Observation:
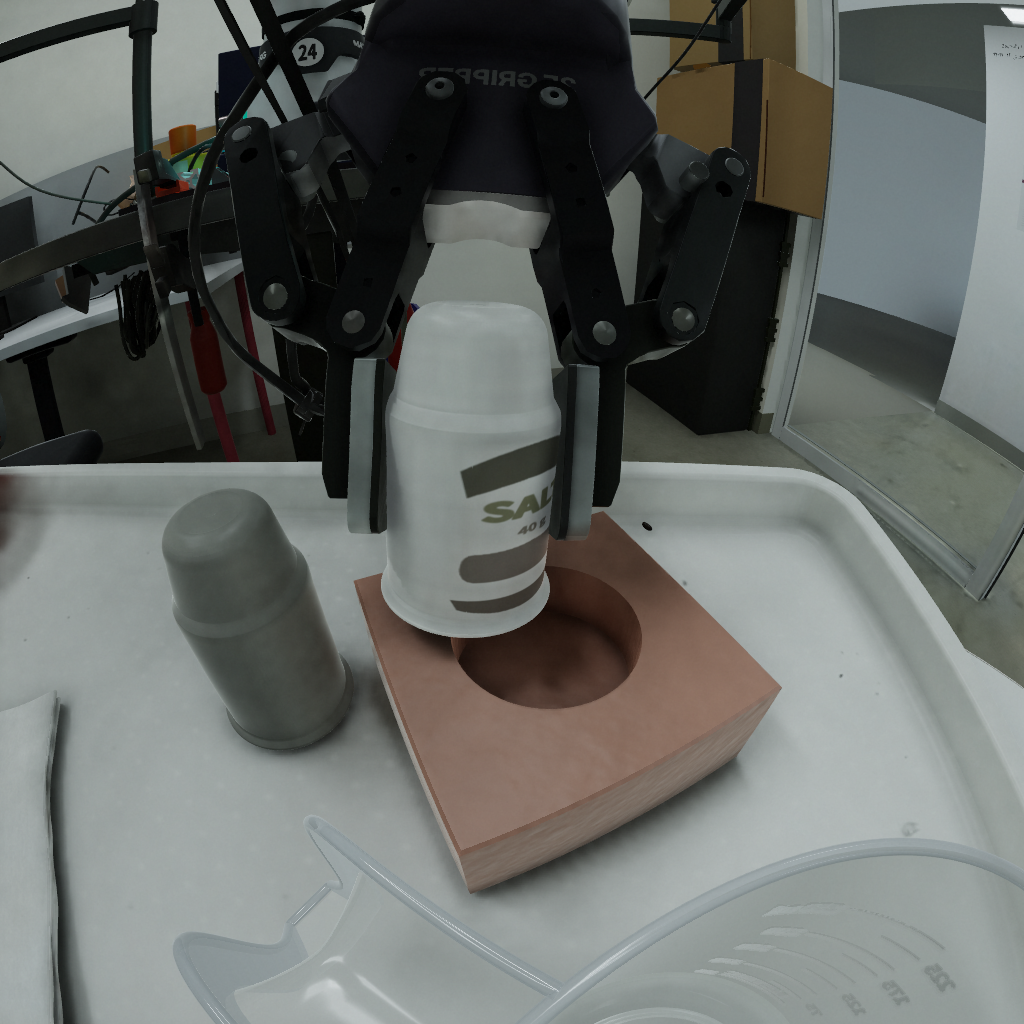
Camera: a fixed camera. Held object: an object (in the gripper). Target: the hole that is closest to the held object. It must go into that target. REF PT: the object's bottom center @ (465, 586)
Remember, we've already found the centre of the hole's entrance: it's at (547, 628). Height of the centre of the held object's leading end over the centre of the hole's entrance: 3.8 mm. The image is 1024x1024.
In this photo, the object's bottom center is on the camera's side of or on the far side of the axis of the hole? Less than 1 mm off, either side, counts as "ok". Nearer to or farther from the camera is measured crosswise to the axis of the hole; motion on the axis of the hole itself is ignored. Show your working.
Bottom at (465, 586), hole at (547, 628)
Gap along the axis ≈ 3.8 mm
Pushed straight in, it lands at (466, 597)
Its miss has a component of 31.5 px away from the camera
Scale that way ≈ 2.73 px/mm
Offset = 31.5 / 2.73 = 11.5 mm
Answer: far side
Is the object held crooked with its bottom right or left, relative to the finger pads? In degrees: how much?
0 degrees
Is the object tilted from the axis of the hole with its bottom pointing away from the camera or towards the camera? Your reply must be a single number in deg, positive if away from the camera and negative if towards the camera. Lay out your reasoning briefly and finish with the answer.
If it were straight, the object would be seen about 47° from end-on
It's seen about 54° from end-on
Its rear end leans 54 - 47 = 7° away from the camera, so its bottom points towards the camera
Answer: -7
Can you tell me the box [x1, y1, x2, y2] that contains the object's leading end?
[383, 544, 547, 642]
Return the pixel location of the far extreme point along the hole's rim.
(541, 565)
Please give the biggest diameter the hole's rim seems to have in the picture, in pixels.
191 px
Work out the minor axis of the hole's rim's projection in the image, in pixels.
142 px
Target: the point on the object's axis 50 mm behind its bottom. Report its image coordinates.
(473, 403)
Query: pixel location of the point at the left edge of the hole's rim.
(450, 628)
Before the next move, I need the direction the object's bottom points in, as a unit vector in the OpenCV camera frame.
[-0.08, 0.88, 0.46]
